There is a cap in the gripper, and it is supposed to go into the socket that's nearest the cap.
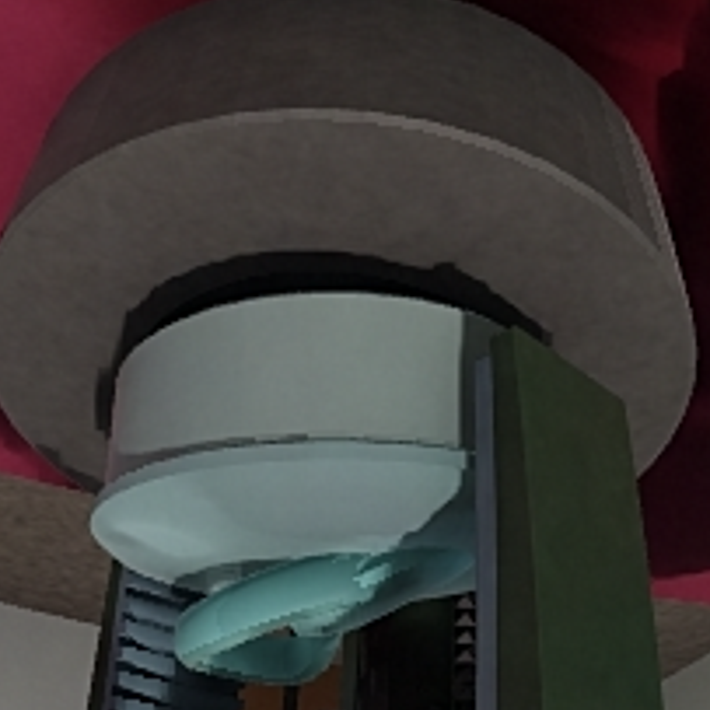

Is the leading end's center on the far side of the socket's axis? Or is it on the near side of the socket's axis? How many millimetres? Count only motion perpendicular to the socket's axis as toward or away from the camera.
14.1 mm to the near side
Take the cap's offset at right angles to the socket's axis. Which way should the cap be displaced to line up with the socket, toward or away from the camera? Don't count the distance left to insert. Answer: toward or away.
away
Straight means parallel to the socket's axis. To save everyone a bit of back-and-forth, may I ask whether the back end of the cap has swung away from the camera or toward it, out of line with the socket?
Away
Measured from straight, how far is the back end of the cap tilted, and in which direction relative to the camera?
11°, away from the camera
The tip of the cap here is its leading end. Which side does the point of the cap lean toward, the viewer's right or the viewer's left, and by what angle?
The viewer's left, 4°
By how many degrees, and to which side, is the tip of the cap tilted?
4° to the left
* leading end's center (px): (334, 400)
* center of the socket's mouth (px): (330, 412)
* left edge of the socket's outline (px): (133, 395)
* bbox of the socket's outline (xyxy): [131, 271, 531, 510]
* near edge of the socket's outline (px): (340, 272)
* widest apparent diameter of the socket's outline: 402 px
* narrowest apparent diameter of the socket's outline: 237 px
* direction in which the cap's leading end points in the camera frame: [0.00, -0.87, 0.48]
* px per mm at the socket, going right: 6.1
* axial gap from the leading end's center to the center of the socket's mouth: 7.9 mm
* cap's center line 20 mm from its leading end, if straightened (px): (325, 520)
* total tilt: 12 deg
